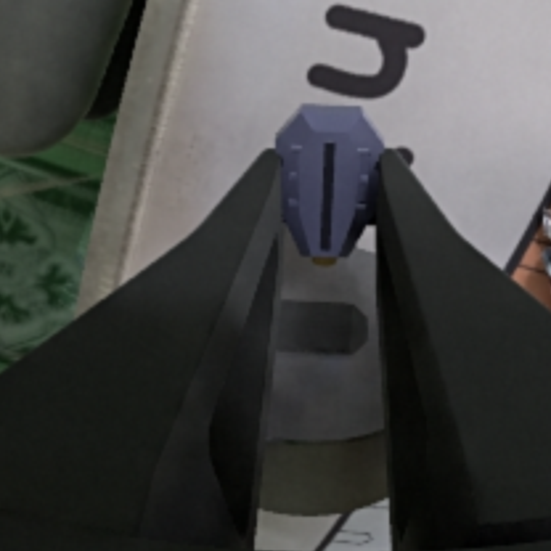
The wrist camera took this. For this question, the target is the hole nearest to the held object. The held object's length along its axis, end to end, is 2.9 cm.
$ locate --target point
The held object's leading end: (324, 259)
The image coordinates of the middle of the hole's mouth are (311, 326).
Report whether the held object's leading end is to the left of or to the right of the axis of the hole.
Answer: Right
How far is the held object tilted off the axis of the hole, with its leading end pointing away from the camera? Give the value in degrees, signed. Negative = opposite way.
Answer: -5.0
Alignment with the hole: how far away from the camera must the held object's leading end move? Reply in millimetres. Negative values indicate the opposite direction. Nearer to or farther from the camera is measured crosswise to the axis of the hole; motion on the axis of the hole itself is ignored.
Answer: 2.7
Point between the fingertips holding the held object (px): (330, 174)
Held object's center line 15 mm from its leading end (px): (328, 184)
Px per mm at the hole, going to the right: 5.1
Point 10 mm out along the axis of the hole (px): (312, 288)
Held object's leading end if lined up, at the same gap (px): (314, 250)
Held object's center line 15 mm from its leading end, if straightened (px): (327, 188)
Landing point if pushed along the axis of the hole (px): (320, 335)
